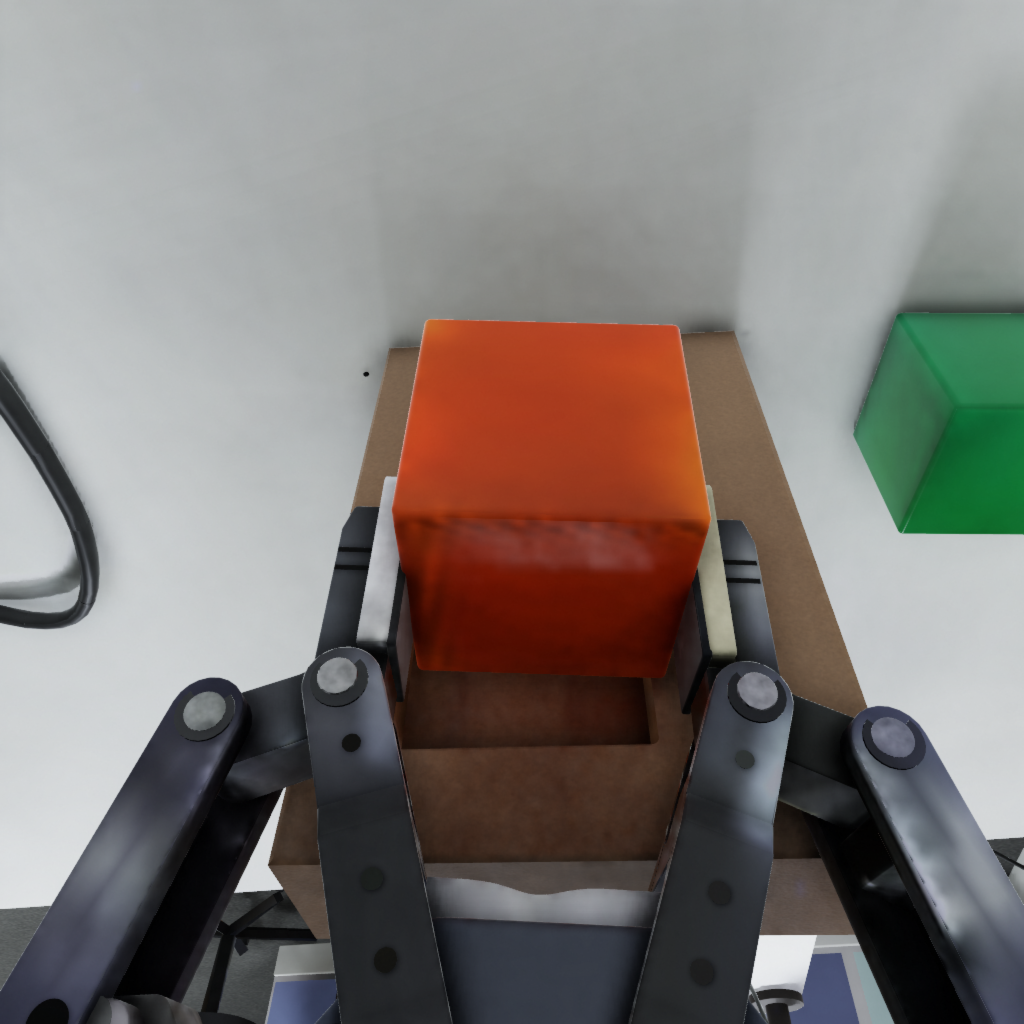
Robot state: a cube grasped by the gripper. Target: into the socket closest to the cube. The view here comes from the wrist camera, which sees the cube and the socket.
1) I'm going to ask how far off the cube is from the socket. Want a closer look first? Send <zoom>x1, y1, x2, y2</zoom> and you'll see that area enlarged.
<zoom>150, 320, 730, 900</zoom>
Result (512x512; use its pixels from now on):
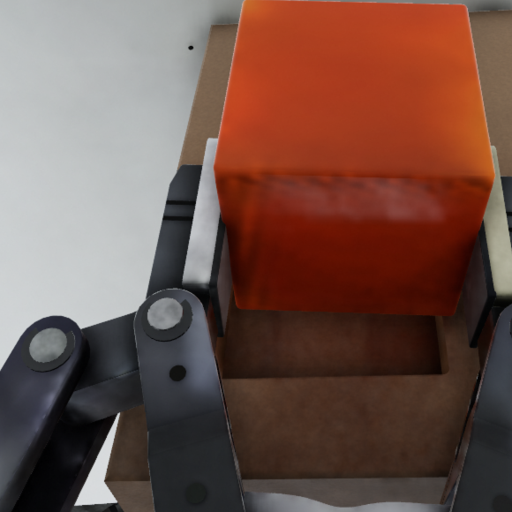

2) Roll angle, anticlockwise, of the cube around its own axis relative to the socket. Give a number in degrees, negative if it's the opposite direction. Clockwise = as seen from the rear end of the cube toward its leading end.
-1

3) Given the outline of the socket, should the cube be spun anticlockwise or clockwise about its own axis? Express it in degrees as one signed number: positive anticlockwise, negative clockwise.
1

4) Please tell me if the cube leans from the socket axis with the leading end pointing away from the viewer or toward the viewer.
away

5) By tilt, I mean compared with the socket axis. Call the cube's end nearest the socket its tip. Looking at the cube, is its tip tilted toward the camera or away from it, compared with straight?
away

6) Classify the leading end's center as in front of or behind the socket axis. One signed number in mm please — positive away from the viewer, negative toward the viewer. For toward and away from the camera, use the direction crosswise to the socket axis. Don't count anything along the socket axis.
10.7

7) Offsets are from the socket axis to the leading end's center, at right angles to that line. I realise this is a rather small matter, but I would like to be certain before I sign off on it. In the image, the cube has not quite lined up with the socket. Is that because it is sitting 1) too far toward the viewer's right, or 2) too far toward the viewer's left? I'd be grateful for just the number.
1

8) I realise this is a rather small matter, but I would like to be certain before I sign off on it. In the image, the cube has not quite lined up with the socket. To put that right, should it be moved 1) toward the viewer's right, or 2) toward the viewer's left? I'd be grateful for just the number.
2

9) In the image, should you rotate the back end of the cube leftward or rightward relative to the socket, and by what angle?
Leftward, 4°

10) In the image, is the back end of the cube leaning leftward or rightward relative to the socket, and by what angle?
Rightward, 4°

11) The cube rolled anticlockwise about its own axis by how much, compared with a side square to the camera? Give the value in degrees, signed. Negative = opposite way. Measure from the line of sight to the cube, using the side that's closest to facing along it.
2
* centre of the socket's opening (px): [327, 278]
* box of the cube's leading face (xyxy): [235, 148, 455, 318]
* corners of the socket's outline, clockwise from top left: [232, 202], [426, 195], [449, 374], [206, 379]
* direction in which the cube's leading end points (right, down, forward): [0.00, 0.66, 0.75]
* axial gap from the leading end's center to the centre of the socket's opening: 6.8 mm
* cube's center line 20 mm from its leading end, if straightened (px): [342, 166]
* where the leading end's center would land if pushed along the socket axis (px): [347, 243]
